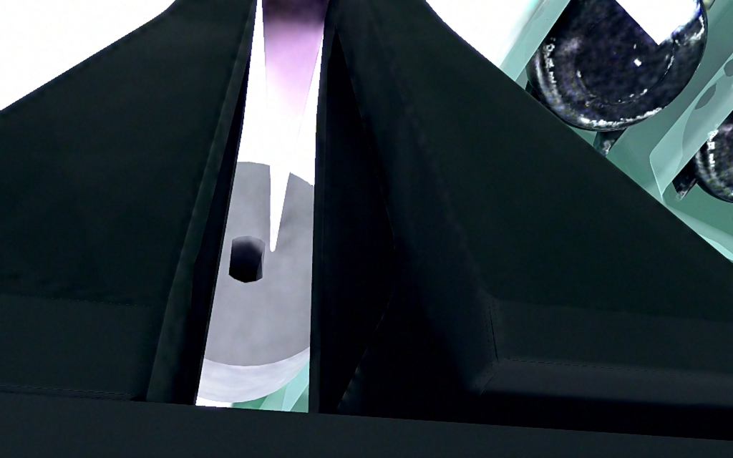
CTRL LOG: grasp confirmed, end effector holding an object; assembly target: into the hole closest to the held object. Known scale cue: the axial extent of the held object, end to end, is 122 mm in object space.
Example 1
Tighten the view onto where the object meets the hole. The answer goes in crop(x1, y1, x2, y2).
crop(190, 170, 350, 330)
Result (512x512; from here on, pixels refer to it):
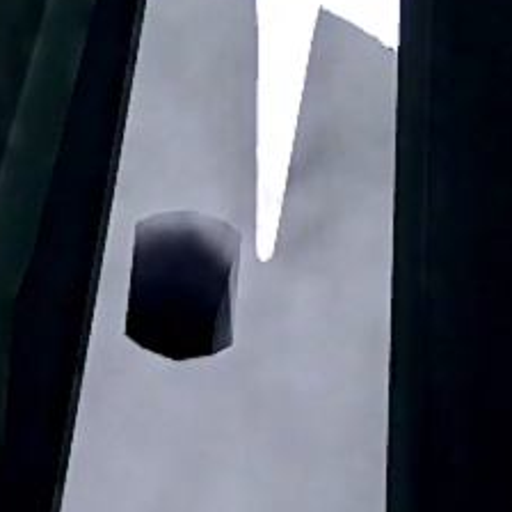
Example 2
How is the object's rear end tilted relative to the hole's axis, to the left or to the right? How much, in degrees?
Left, 7 deg
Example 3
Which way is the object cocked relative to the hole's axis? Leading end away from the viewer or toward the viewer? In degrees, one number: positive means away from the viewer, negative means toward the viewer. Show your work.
If it were straight, the object would be seen about 22° from end-on
It's seen about 34° from end-on
Its rear end leans 34 - 22 = 12° away from the viewer, so its leading end points toward the viewer
Answer: -12
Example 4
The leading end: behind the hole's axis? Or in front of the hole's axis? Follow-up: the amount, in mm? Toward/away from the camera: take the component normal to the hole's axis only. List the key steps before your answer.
Leading end at (266, 222), hole at (183, 284)
Gap along the axis ≈ 0.9 mm
Pushed straight in, it lands at (265, 227)
Its miss has a component of 77.6 px away from the viewer
Scale that way ≈ 14.8 px/mm
Offset = 77.6 / 14.8 = 5.2 mm
Answer: Behind, 5.2 mm
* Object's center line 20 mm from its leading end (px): (285, 27)
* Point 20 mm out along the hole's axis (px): (214, 166)
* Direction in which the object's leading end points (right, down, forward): [-0.15, 0.57, 0.81]
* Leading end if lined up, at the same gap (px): (185, 279)
